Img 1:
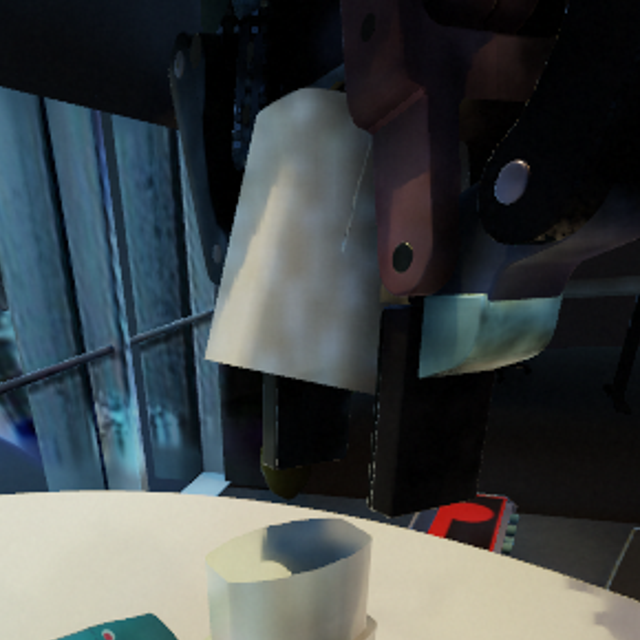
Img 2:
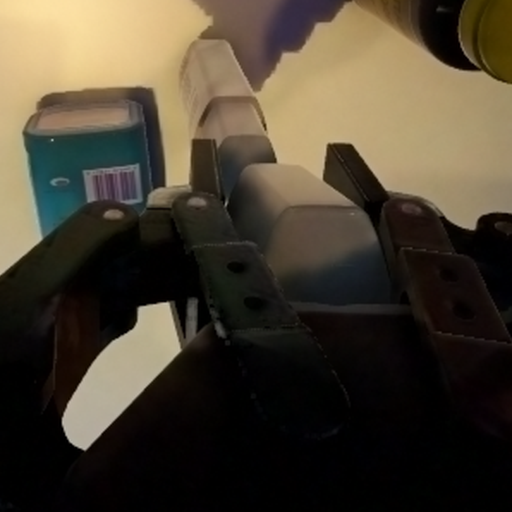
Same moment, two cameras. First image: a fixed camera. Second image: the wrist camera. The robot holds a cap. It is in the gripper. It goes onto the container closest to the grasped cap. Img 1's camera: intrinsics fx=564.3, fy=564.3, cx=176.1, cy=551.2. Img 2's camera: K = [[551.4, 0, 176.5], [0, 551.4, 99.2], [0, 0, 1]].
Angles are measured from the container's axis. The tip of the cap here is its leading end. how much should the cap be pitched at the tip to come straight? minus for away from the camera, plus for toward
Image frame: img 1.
-12°

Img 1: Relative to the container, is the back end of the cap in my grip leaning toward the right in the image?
Yes

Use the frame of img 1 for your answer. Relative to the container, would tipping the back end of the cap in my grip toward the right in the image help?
No

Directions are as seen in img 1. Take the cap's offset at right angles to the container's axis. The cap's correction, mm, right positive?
-5 mm

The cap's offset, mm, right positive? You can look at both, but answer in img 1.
5 mm

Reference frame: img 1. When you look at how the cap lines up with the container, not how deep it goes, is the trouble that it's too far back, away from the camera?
Yes
